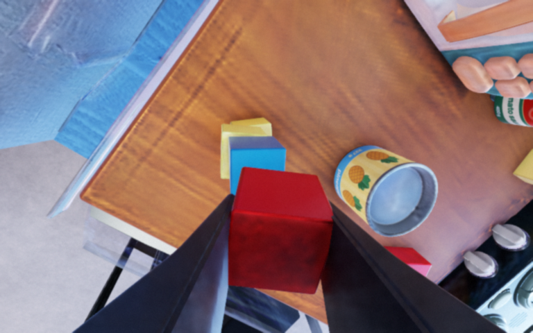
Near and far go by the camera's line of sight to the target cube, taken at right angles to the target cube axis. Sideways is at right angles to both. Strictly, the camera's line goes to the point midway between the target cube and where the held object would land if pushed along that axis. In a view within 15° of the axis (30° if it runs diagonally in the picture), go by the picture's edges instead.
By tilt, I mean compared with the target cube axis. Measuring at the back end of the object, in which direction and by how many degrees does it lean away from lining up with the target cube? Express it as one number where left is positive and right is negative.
+12°
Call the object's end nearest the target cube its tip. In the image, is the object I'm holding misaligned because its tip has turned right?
Yes
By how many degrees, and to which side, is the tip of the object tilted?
12° to the right
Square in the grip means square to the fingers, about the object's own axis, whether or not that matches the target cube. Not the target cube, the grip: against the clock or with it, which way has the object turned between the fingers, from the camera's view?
with
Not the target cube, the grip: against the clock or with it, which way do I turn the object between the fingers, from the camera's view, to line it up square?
against
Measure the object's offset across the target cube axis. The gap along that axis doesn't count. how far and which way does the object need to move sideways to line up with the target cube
2 mm left
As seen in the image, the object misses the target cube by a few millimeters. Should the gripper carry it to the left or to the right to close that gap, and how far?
To the left, 2 mm
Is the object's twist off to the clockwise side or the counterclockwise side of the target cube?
clockwise
